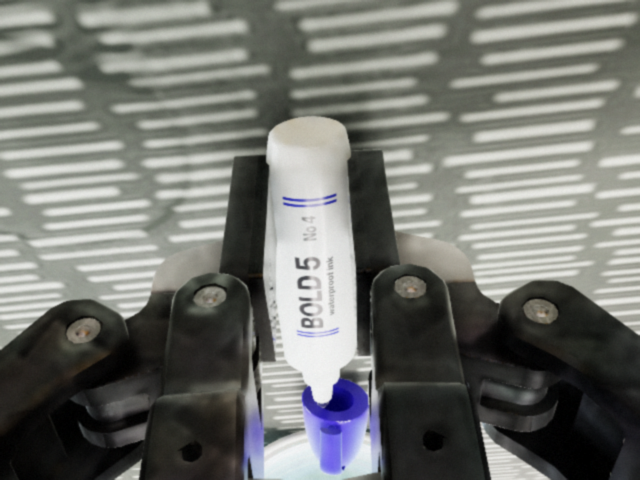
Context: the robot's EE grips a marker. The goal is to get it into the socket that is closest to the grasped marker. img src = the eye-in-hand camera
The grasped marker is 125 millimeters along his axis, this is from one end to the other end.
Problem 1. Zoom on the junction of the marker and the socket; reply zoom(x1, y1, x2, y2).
zoom(270, 350, 400, 480)
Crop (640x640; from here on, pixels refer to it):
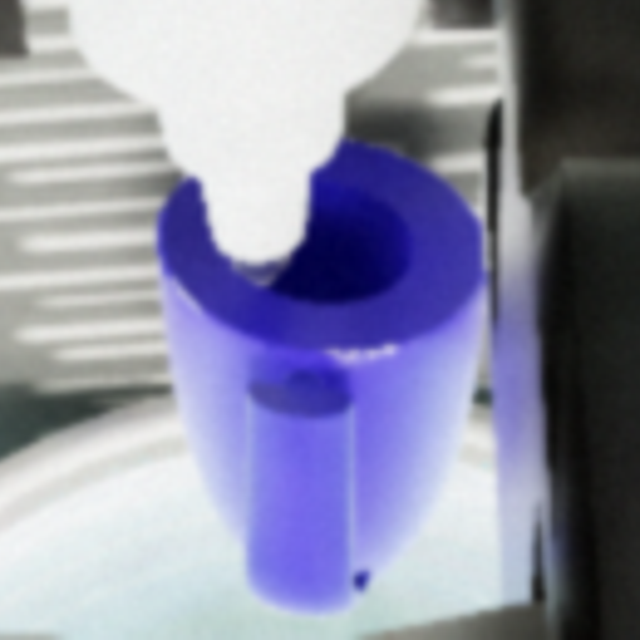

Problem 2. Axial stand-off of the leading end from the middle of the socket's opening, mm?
1 mm

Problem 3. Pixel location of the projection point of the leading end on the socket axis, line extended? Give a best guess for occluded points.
(321, 238)

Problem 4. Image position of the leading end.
(261, 279)

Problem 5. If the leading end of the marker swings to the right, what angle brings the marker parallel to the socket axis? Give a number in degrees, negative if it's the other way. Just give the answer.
-0.7

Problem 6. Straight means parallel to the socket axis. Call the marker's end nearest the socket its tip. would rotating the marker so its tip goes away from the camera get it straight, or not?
no

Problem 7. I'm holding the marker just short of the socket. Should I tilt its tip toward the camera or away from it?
Toward the camera.

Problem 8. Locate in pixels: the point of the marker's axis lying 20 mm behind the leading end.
(252, 145)

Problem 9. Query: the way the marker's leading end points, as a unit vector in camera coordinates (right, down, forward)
[0.03, 0.61, 0.79]

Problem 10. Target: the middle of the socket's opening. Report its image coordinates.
(321, 243)

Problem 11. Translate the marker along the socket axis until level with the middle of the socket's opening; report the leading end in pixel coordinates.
(262, 284)

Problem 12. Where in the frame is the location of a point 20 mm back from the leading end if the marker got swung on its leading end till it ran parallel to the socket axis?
(256, 137)

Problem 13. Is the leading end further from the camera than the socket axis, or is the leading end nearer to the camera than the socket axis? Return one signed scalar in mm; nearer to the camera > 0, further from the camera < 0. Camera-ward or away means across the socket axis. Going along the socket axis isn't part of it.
+3

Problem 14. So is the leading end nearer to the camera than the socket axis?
yes
